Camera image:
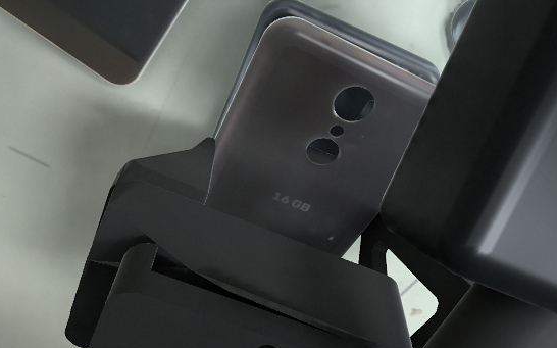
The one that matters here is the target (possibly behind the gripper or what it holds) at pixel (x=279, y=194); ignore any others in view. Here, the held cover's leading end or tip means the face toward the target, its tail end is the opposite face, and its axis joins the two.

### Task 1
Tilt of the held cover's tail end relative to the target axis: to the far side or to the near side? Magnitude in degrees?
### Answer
far side, 3 degrees
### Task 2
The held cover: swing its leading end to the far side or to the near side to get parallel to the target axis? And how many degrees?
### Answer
far side, 3 degrees
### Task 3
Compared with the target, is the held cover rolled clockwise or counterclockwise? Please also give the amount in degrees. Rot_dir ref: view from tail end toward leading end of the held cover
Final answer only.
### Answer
clockwise, 2 degrees
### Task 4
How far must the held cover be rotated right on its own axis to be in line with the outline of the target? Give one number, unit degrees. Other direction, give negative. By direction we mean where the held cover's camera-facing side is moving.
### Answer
-2
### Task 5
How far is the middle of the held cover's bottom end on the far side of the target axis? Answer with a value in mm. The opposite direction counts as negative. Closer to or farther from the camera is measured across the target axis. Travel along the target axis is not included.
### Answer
0.4
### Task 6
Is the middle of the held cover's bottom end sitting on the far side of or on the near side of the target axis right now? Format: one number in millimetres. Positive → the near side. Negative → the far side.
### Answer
-0.4
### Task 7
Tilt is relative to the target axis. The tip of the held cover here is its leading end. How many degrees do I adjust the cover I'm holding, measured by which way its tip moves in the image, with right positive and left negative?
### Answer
-4°
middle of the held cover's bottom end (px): x=278, y=208
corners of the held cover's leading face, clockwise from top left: x=275, y=6, x=470, y=98, x=279, y=328, x=148, y=282
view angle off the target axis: 36 degrees
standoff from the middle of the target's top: 9.2 mm
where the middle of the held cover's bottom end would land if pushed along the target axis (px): x=277, y=195
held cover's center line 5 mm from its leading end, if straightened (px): x=278, y=216
